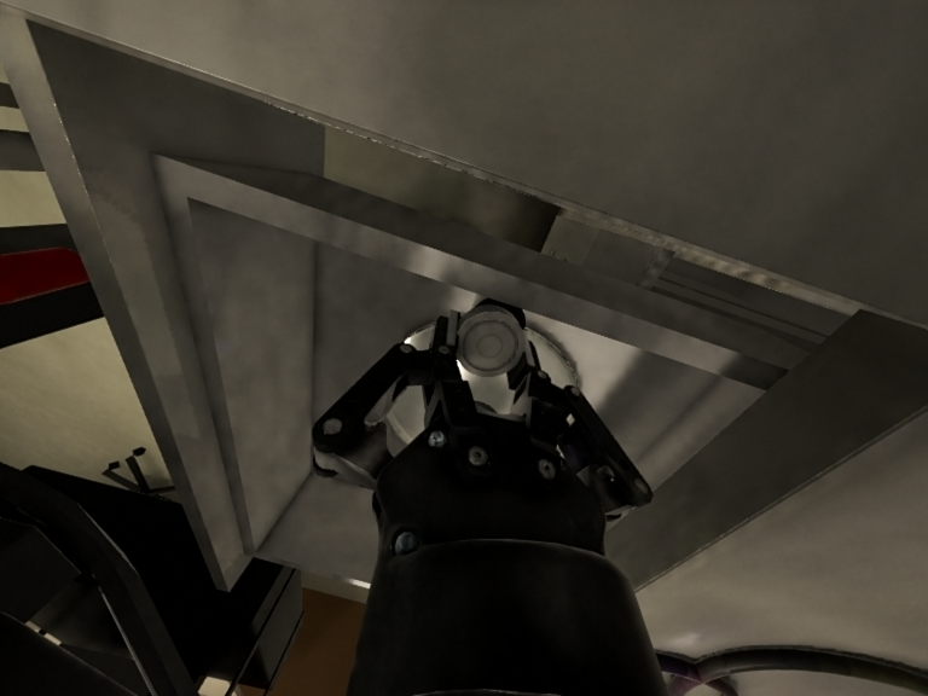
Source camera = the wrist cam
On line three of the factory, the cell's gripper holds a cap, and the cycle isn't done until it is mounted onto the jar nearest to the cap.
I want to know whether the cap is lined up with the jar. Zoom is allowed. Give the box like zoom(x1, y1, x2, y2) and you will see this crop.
zoom(400, 240, 560, 400)
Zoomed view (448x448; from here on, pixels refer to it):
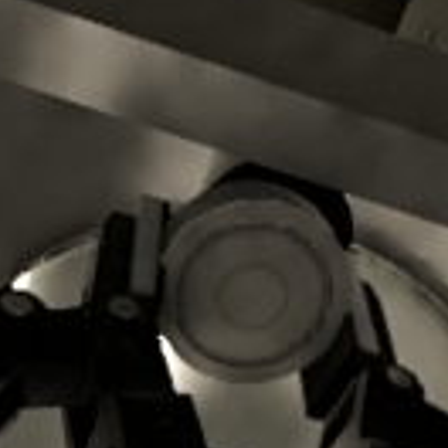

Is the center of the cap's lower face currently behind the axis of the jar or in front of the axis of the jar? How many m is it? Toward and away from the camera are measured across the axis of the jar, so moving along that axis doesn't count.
in front, 0.0048 m

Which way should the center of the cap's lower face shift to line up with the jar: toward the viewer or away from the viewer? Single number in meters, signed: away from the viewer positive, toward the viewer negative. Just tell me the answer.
0.0048

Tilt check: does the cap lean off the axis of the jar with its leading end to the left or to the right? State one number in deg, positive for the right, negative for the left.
-10

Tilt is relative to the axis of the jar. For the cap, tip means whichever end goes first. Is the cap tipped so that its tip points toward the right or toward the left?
Its tip points toward the left.
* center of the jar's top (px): [273, 233]
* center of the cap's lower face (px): [244, 272]
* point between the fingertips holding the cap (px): [232, 247]
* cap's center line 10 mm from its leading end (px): [250, 291]
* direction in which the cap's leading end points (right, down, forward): [-0.06, -0.43, 0.90]
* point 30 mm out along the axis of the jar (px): [272, 287]
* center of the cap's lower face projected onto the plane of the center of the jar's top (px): [249, 214]
